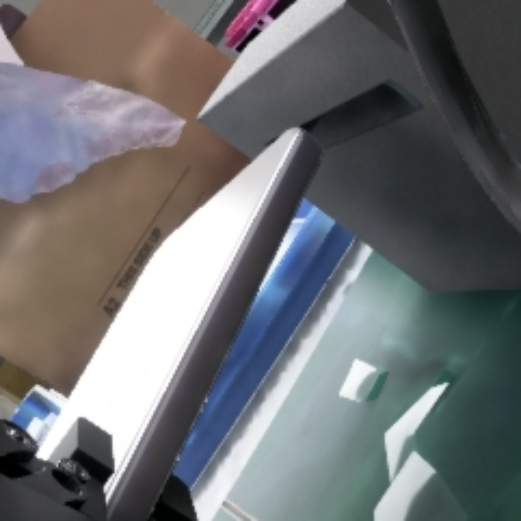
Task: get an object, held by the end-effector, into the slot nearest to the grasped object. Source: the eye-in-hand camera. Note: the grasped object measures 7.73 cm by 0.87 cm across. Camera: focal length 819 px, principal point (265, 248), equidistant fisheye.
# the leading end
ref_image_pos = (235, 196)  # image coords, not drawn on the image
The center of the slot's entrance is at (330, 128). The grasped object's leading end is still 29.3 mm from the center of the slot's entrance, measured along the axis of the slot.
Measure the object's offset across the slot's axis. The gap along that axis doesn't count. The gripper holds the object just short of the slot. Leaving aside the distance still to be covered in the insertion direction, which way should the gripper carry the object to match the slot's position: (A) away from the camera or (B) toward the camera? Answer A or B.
B

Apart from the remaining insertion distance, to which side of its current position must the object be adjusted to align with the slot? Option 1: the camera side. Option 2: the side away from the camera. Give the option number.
1

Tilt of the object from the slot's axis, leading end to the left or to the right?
Left

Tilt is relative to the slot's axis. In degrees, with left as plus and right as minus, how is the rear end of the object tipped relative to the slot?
-4°

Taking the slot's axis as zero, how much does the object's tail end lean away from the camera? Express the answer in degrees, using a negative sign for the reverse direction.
-24

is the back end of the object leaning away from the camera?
no

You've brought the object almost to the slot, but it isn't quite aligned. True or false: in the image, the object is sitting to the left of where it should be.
True

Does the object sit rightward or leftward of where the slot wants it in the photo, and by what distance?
Leftward, 11.4 mm
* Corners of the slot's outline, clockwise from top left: (266, 143), (385, 82), (418, 109), (291, 162)
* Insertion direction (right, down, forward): [0.51, -0.83, 0.24]
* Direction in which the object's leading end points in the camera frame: [0.35, -0.71, 0.61]
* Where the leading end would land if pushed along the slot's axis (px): (292, 109)
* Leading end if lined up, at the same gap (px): (274, 218)
